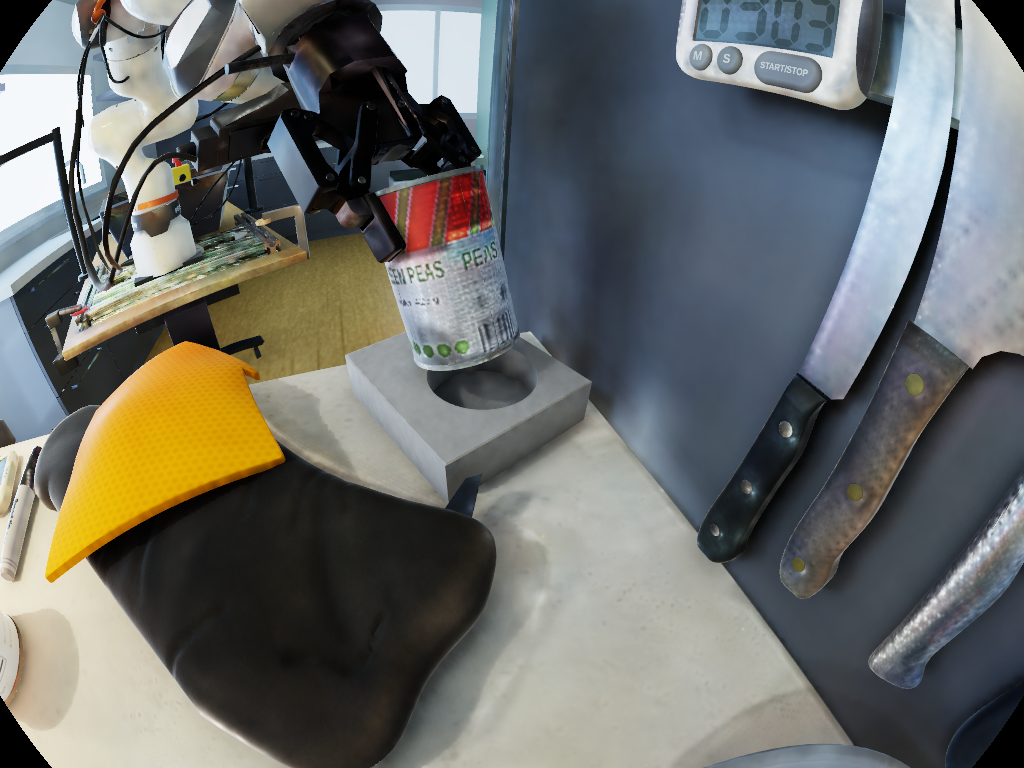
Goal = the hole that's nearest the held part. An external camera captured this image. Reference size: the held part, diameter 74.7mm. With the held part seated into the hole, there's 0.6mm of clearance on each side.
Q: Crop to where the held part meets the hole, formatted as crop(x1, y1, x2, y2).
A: crop(330, 30, 710, 410)
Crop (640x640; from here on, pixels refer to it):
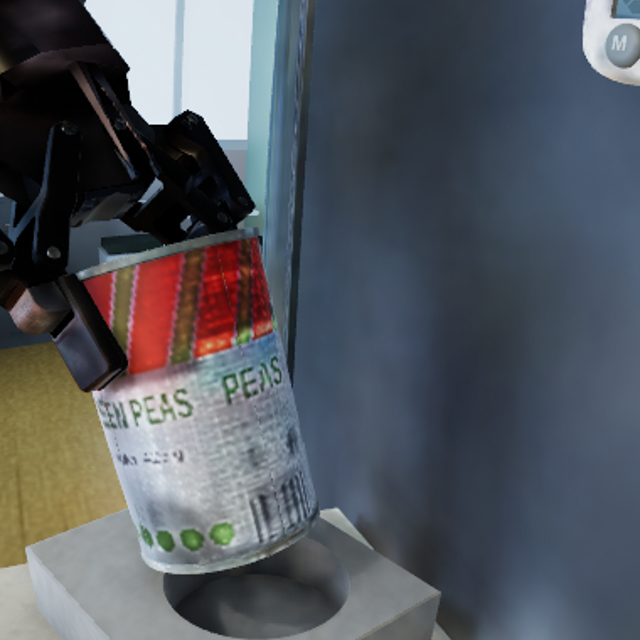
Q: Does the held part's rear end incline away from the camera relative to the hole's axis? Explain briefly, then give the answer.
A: If it were straight, the held part would be seen about 58° from end-on
It's seen about 68° from end-on
Its rear end leans 68 - 58 = 10° away from the camera, so its leading end points towards the camera
=> Yes
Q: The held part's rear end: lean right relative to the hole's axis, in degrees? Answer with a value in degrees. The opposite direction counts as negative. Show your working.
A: Leading end at (230, 528)
50 mm back along its center line: (198, 412)
If it were straight, that would be at (229, 414)
The difference has a component of 32.1 px left
At about 2.66 px/mm, that's 32.1 / 2.66 = 12.1 mm
Its rear end leans asin(12.1 / 50) = 14° that way, so its leading end points right
=> -14
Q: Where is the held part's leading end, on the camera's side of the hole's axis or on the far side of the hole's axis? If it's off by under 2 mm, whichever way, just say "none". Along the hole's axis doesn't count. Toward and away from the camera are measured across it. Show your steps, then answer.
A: Leading end at (230, 528), hole at (256, 577)
Gap along the axis ≈ 15.5 mm
Pushed straight in, it lands at (230, 560)
Its miss has a component of 17.7 px away from the camera
Scale that way ≈ 1.41 px/mm
Offset = 17.7 / 1.41 = 12.6 mm
=> Far side
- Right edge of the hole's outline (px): (349, 577)
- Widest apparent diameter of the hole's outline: 187 px
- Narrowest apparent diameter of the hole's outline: 111 px
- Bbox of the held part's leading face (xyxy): [142, 491, 320, 574]
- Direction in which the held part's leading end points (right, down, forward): [0.20, 0.85, 0.48]
